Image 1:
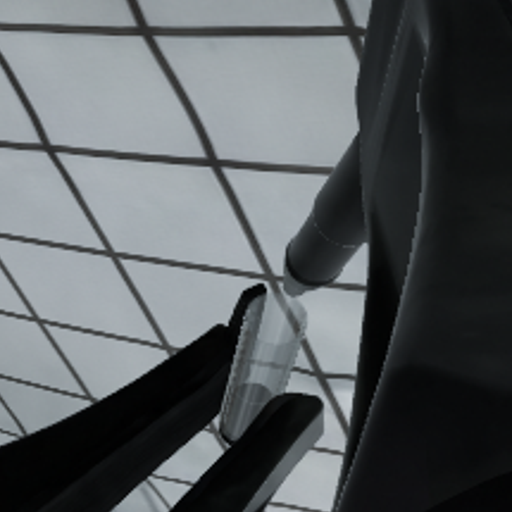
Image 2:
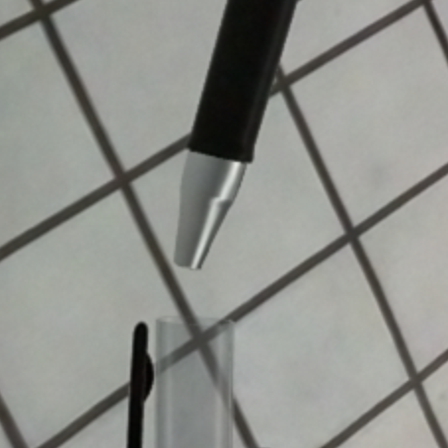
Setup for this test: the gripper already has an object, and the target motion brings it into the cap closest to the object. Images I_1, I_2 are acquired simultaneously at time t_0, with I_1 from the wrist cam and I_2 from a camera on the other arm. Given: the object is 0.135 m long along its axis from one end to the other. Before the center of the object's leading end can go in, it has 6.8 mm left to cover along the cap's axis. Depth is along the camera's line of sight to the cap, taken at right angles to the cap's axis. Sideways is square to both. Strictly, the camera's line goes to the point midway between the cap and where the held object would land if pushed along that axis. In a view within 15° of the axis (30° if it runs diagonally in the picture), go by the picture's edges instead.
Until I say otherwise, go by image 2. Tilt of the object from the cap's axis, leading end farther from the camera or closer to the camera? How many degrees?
4° farther

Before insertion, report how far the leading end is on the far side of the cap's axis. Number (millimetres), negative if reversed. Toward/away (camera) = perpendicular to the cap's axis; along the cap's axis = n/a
+2.5

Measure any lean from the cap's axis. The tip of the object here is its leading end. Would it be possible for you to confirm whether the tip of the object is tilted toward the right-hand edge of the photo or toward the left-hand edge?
It is tilted toward the left-hand edge.

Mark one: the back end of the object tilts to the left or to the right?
right

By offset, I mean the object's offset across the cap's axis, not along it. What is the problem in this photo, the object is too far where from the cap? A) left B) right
A

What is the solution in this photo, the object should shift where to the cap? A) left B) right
B
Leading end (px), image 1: (293, 286)
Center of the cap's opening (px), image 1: (276, 318)
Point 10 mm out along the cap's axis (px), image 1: (285, 287)
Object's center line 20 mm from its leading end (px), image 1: (321, 249)
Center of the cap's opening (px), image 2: (194, 320)
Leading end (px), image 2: (186, 267)
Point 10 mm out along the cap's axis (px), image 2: (194, 244)
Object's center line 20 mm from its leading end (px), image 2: (227, 121)
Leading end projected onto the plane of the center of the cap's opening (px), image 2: (185, 318)
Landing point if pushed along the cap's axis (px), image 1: (287, 307)

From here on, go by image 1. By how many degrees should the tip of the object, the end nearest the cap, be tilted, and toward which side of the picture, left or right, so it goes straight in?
6° to the right

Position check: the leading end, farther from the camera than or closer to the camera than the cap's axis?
Farther

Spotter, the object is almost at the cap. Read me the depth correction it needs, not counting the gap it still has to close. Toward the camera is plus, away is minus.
+2.4 mm
